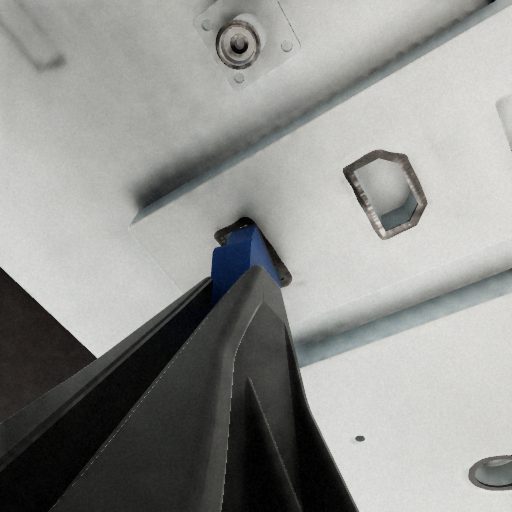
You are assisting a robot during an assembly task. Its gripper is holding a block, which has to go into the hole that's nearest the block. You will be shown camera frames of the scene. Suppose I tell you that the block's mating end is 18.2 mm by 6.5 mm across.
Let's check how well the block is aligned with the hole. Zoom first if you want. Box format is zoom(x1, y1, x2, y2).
zoom(200, 190, 330, 320)
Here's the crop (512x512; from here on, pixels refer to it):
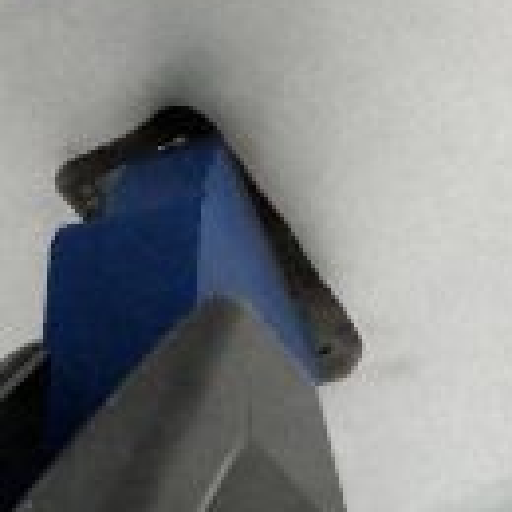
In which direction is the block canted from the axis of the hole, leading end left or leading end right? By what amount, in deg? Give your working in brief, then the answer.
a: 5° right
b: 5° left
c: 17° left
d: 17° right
Leading end at (227, 263)
10 mm back along its center line: (199, 352)
If it were straight, that would be at (212, 354)
The difference has a component of 13.1 px left
At about 16.72 px/mm, that's 13.1 / 16.72 = 0.8 mm
Its tail end leans asin(0.8 / 10) = 5° that way, so its leading end points right
=> a
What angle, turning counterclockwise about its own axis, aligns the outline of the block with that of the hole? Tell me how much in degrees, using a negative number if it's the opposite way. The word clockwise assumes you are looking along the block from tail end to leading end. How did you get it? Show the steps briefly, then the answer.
Across its leading end, its midline runs from (181, 275) to (274, 252)
Matched to the hole, that would run from (185, 282) to (270, 244)
So it's rolled about 10° clockwise
=> +10
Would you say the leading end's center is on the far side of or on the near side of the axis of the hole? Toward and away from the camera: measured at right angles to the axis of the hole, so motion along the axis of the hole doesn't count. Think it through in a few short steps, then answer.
Leading end at (227, 263), hole at (214, 268)
Gap along the axis ≈ 3.0 mm
Pushed straight in, it lands at (231, 239)
Its miss has a component of 31.2 px to the near side
Scale that way ≈ 12.61 px/mm
Offset = 31.2 / 12.61 = 2.5 mm
=> Near side
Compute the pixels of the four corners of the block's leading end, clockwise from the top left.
(127, 157), (222, 131), (322, 364), (232, 384)
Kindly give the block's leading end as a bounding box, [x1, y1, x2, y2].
[127, 131, 322, 384]
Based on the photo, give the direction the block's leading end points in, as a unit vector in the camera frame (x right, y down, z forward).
[0.17, -0.53, 0.83]
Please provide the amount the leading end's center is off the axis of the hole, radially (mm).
2.6 mm
